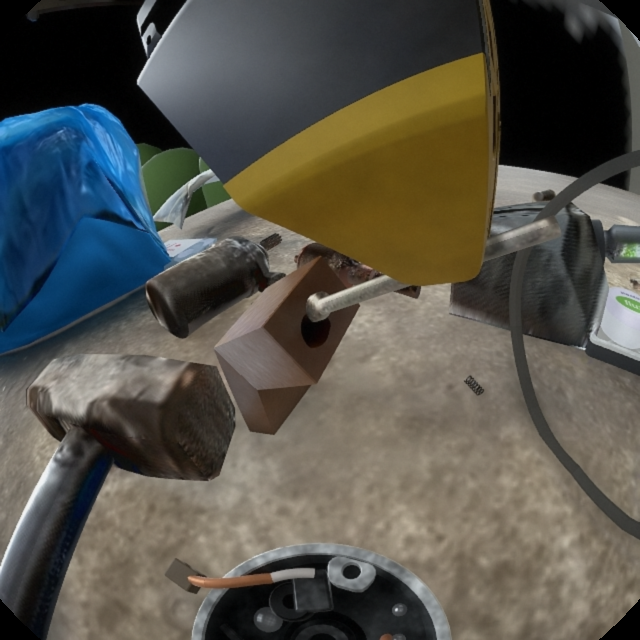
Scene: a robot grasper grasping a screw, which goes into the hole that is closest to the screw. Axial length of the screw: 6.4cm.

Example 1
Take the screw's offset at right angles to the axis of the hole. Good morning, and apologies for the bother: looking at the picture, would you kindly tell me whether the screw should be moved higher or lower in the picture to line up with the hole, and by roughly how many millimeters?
Lower, by 6 mm
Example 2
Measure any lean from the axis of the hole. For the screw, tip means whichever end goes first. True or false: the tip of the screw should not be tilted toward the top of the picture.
True
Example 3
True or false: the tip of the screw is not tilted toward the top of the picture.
False
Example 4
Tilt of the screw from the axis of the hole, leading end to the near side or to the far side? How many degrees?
Far side, 1 degree
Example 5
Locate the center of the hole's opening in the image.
(315, 328)
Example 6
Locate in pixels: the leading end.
(315, 307)
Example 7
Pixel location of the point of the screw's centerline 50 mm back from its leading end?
(490, 246)
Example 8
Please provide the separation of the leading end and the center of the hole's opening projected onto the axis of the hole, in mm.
3 mm
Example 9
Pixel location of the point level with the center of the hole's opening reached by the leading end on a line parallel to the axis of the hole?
(308, 310)
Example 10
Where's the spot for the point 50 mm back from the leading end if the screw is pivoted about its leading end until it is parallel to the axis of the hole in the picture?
(487, 238)
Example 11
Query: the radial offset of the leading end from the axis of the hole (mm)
6 mm
